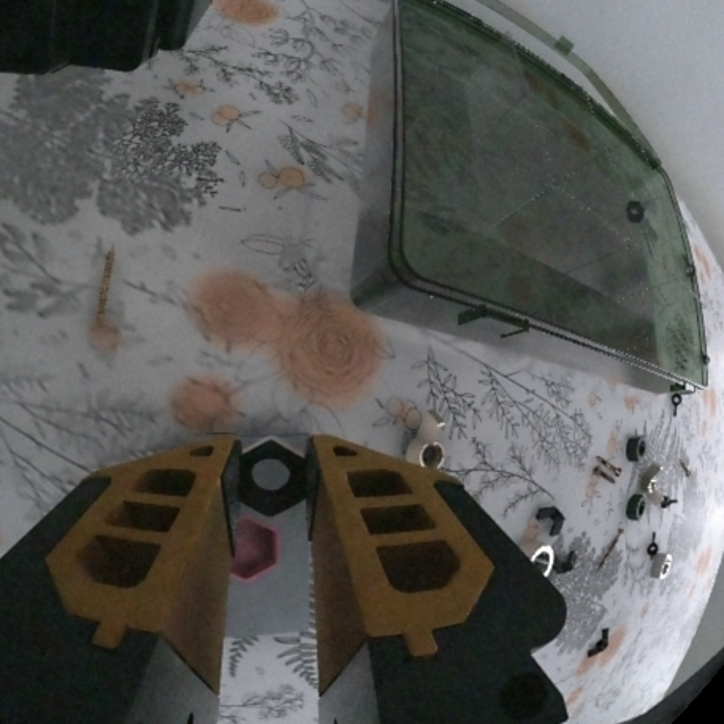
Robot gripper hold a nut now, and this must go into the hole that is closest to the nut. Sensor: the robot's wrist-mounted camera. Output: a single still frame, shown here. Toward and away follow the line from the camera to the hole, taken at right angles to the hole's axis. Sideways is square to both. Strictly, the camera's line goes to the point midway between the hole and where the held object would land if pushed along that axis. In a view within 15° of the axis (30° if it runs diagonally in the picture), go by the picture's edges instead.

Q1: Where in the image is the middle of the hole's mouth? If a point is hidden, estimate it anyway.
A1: (245,549)
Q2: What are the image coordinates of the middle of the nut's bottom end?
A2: (271,471)
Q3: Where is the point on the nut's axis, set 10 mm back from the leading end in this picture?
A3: (270,479)
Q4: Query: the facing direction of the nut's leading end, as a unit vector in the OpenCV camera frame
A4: [0.00, 0.17, 0.98]
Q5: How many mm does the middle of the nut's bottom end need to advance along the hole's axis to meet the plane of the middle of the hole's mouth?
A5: 33.4 mm
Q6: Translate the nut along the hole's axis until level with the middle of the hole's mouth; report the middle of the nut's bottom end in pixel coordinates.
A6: (253,456)
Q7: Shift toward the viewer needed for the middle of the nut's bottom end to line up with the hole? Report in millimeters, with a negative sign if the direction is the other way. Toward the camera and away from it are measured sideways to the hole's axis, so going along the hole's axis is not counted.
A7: -29.9
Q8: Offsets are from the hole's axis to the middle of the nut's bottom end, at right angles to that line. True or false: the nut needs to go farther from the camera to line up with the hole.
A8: True
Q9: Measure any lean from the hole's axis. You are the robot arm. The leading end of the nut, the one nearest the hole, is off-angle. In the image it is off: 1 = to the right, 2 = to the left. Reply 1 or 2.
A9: 1
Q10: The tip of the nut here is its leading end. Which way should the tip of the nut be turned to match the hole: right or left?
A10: Left
